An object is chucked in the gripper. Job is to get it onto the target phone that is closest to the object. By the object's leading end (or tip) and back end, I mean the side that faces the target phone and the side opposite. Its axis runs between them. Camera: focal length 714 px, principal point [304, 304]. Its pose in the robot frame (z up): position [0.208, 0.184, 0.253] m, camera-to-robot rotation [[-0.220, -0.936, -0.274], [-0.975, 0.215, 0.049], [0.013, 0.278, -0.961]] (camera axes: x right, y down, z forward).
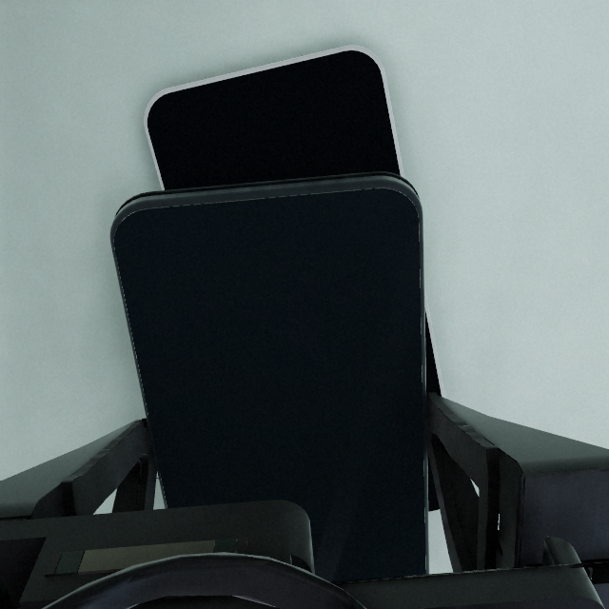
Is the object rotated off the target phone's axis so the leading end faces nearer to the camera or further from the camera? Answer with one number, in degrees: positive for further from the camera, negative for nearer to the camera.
-8
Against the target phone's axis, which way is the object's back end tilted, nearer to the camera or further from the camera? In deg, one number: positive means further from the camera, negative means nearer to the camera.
8
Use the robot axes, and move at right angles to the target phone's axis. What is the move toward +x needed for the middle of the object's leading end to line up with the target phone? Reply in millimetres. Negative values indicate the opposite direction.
27.8
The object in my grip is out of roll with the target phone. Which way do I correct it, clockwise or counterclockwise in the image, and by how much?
Counterclockwise, by 8°.
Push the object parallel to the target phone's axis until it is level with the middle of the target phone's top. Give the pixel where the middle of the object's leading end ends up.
[290, 410]
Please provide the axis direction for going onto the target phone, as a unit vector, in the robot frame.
[0.00, 0.00, -1.00]
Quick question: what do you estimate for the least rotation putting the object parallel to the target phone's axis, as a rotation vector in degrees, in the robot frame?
[1, 8, 0]
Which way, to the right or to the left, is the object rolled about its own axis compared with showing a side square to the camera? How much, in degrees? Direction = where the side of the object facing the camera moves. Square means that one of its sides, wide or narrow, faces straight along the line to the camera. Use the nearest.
5° left
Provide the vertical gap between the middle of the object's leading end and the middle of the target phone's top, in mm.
14.1
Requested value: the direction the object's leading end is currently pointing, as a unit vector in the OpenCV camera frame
[-0.03, -0.40, 0.91]
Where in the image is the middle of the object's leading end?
[290, 430]
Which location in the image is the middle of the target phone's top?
[314, 319]
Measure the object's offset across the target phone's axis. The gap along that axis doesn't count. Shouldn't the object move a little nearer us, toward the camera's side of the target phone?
Yes
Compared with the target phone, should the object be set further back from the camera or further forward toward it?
Further forward
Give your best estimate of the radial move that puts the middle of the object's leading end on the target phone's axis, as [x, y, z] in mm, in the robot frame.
[27.8, -14.1, 0.0]
